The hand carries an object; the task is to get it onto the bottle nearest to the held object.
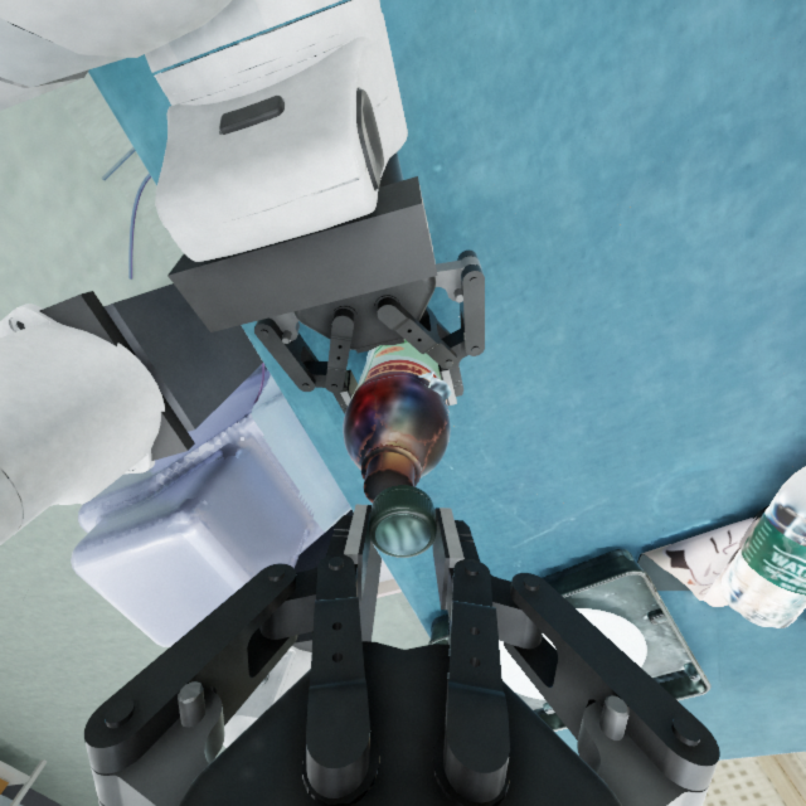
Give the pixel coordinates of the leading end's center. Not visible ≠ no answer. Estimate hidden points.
(402, 509)

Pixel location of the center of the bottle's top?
(388, 489)

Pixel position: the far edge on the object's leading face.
(400, 533)

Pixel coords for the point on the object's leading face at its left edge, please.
(371, 507)

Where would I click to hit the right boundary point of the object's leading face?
(434, 511)

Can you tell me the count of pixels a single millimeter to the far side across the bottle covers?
1.6

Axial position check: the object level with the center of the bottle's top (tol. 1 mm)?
No

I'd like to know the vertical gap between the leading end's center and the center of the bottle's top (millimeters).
16

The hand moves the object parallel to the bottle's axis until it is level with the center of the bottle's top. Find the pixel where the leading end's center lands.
(404, 486)

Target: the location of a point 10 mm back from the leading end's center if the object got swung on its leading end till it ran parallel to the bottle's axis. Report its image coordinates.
(401, 525)

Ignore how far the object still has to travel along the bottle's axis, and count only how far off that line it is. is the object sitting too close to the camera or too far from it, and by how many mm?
too close to the camera, 3 mm

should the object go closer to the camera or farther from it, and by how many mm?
farther from the camera, 3 mm

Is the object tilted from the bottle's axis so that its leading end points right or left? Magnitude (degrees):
3.1 degrees left

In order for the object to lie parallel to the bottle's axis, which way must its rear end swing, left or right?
Left
